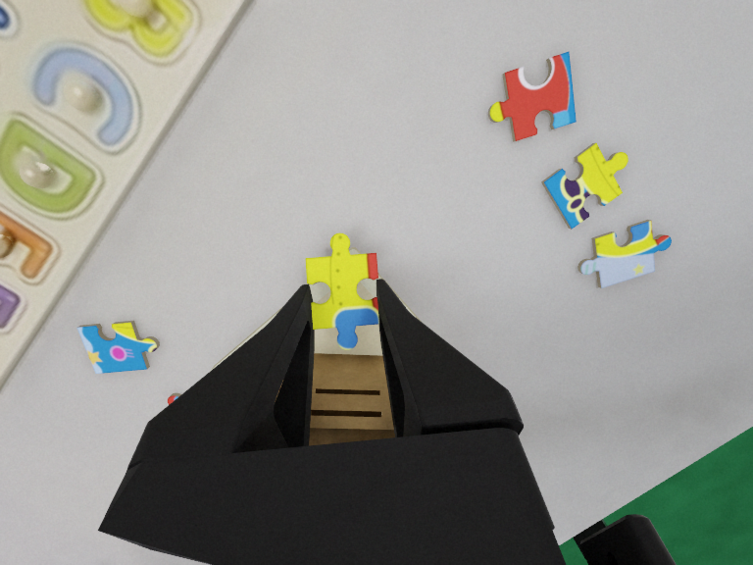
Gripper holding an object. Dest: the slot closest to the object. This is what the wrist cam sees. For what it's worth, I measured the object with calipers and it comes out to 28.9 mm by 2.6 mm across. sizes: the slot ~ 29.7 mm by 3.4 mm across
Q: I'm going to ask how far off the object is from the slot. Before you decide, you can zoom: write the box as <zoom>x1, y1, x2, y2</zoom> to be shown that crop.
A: <zoom>200, 190, 460, 450</zoom>
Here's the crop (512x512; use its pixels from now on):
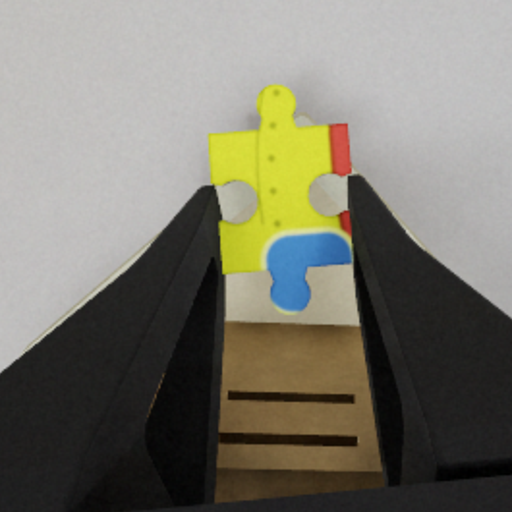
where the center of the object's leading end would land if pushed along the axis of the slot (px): [287, 427]

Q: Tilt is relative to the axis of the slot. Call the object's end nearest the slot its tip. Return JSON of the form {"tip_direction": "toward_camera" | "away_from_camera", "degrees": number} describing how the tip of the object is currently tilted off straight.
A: {"tip_direction": "toward_camera", "degrees": 22}

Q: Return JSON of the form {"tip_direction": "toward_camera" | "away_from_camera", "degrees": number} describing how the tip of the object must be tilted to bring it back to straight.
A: {"tip_direction": "away_from_camera", "degrees": 22}
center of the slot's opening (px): [288, 439]
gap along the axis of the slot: 28 mm

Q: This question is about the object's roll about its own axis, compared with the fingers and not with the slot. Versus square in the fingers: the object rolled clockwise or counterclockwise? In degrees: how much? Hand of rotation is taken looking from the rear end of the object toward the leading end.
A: 0°

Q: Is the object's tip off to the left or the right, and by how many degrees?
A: The right, 7°

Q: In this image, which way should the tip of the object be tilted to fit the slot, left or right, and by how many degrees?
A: Left, 7 degrees
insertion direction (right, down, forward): [-0.06, 0.95, 0.30]
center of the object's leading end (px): [292, 314]
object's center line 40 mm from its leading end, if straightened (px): [299, 122]

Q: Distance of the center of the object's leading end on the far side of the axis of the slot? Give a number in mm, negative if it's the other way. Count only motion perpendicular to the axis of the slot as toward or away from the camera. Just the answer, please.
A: 4

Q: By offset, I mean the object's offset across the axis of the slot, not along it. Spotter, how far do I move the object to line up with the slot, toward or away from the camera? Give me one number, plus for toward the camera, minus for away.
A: +4 mm

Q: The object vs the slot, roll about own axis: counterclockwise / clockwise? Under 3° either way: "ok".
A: ok
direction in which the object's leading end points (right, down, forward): [0.08, 0.99, -0.07]
